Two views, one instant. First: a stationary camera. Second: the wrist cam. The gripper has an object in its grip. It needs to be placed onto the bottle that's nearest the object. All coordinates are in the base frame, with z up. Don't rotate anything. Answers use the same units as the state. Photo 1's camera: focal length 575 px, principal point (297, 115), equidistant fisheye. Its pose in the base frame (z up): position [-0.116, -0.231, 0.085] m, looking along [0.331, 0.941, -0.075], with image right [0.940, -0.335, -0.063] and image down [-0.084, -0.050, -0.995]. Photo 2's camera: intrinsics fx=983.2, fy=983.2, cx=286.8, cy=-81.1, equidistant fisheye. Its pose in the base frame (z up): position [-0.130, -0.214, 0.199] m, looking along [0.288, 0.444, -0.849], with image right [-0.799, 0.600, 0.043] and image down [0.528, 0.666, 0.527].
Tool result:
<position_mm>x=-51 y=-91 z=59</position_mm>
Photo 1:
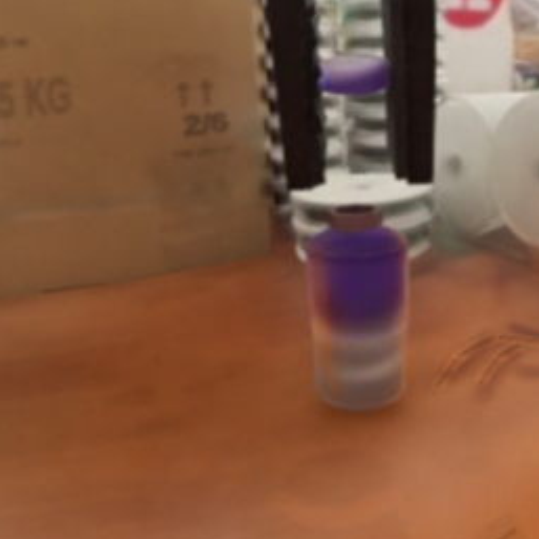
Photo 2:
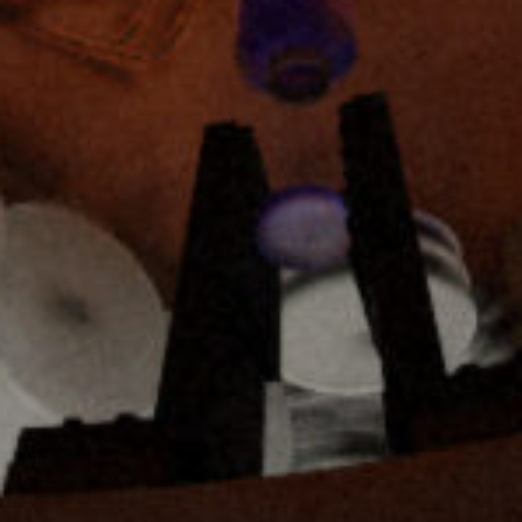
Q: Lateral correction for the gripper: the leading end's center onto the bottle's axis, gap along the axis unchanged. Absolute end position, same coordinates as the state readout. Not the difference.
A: x=-55 y=-96 z=59
